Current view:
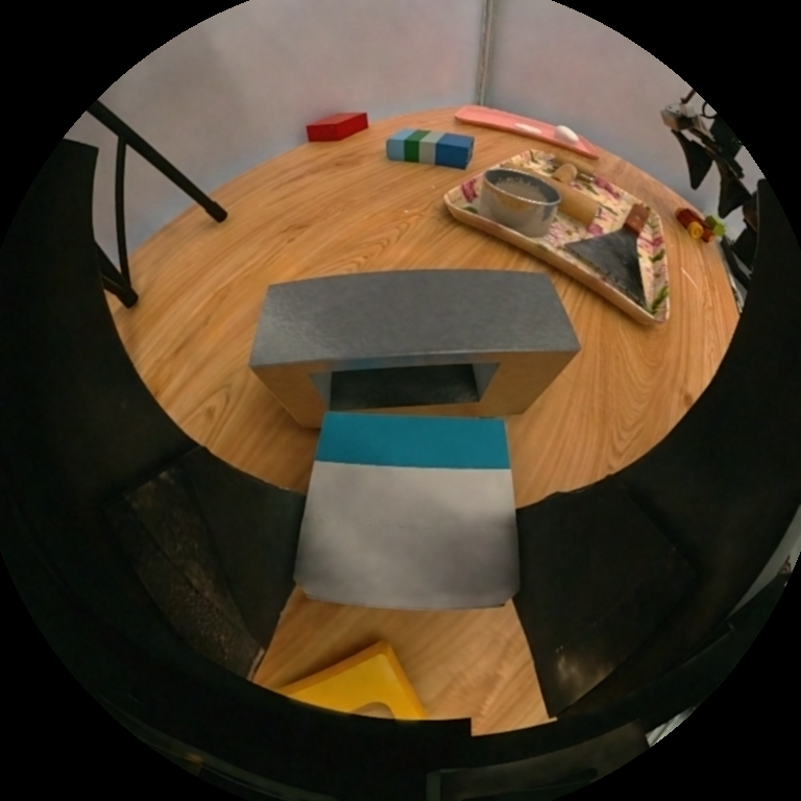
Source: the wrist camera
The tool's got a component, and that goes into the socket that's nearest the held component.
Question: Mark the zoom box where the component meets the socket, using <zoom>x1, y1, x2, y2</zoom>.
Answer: <zoom>260, 340, 600, 680</zoom>
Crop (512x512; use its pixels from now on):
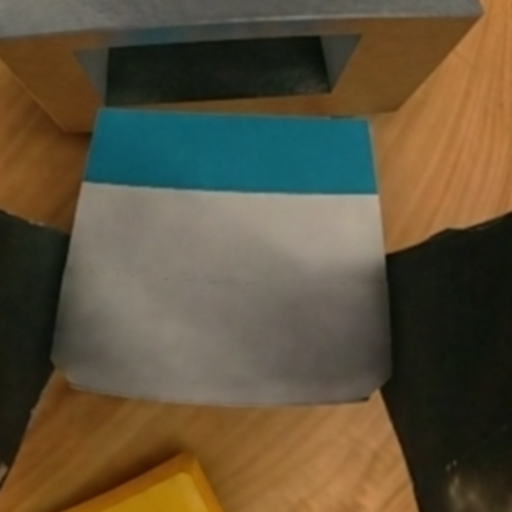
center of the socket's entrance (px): (218, 74)
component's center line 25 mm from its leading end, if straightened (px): (239, 245)

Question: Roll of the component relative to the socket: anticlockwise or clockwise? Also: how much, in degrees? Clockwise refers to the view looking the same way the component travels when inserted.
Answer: 0°

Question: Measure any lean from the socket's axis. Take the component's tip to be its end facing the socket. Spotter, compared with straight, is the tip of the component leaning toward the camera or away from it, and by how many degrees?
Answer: Away from the camera, 12°

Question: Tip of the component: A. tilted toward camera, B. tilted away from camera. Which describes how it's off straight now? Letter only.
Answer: B

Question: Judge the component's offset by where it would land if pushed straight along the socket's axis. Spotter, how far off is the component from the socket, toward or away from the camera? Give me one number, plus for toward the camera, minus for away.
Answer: -10.5 mm

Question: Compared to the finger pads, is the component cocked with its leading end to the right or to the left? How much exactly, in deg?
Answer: 0°
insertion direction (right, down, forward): [-0.06, -0.91, 0.41]
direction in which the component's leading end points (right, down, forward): [0.06, -0.81, 0.59]
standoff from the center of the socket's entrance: 16.2 mm
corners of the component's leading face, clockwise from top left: (98, 108), (368, 119), (338, 177), (122, 168)

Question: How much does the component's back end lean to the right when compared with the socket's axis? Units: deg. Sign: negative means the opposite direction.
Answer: -6

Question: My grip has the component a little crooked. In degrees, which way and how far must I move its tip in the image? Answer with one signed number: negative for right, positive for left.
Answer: 6°

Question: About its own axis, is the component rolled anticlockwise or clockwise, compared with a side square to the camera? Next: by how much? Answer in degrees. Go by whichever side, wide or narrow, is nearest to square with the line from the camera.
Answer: 0°
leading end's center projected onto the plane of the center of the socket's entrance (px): (227, 90)
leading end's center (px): (232, 148)
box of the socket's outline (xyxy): [71, 33, 363, 107]
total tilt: 14°
